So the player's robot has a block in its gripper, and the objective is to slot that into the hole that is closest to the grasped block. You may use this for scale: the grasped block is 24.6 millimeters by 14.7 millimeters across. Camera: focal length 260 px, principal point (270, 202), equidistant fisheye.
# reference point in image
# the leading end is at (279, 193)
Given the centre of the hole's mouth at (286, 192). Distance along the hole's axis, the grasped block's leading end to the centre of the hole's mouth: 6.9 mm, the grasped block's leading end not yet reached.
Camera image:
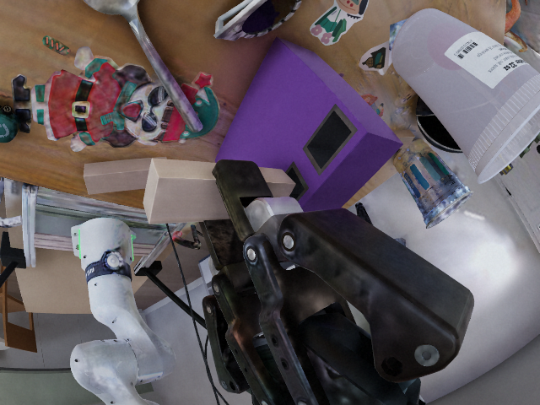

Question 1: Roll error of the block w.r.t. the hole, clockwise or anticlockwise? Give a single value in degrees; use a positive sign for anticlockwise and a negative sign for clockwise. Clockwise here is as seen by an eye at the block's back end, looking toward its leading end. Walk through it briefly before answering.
Across its leading end, its midline runs from (270, 209) to (289, 176)
Matched to the hole, that would run from (268, 206) to (291, 179)
So it's rolled about 14° anticlockwise
Answer: 14
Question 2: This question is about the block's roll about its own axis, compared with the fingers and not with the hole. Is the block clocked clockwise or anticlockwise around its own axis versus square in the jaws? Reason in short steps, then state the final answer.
Across its leading end, its midline runs from (270, 209) to (289, 176)
Square in the fingers, that would run from (268, 205) to (291, 180)
So it's rolled about 15° anticlockwise
Answer: Anticlockwise
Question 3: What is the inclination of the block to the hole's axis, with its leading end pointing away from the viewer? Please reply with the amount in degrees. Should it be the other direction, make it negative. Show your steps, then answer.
Leading end at (279, 193)
50 mm back along its center line: (201, 192)
If it were straight, that would be at (197, 194)
The difference has a component of 3.5 px toward the viewer
At about 0.7 px/mm, that's 3.5 / 0.7 = 5.0 mm
Its back end leans asin(5.0 / 50) = 6° that way, so its leading end points away from the viewer
Answer: 6
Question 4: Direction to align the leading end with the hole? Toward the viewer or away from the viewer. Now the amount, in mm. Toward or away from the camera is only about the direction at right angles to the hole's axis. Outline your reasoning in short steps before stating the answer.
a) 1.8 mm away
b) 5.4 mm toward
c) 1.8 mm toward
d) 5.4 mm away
Leading end at (279, 193), hole at (286, 192)
Gap along the axis ≈ 6.9 mm
Pushed straight in, it lands at (288, 193)
Its miss has a component of 1.9 px toward the viewer
Scale that way ≈ 1.05 px/mm
Offset = 1.9 / 1.05 = 1.8 mm
Answer: a
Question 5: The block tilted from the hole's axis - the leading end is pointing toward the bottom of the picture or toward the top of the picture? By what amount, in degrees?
Down, 1 degree
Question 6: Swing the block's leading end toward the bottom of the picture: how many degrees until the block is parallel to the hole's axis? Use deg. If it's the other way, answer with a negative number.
-1
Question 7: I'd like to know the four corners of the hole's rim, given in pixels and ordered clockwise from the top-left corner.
(292, 166), (304, 189), (281, 216), (271, 194)
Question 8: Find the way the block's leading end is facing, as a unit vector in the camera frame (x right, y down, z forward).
[0.76, -0.01, 0.66]
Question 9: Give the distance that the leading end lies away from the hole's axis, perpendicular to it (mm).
2.0 mm
